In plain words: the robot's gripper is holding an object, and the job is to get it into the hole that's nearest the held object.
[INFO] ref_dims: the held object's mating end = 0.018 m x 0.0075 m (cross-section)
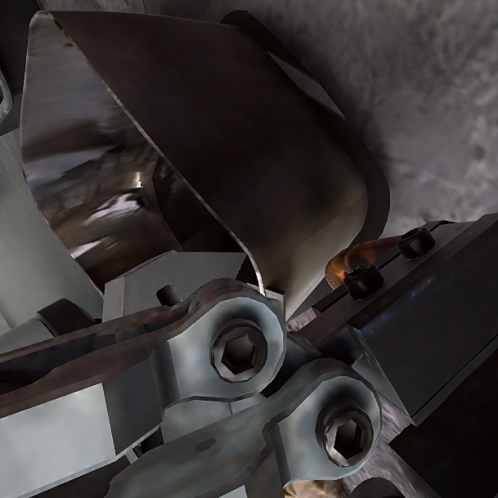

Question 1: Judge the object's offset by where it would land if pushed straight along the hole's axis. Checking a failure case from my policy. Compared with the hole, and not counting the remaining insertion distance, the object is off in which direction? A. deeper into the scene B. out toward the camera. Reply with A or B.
B

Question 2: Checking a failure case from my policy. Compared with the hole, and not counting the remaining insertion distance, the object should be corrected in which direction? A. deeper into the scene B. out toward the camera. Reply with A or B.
A
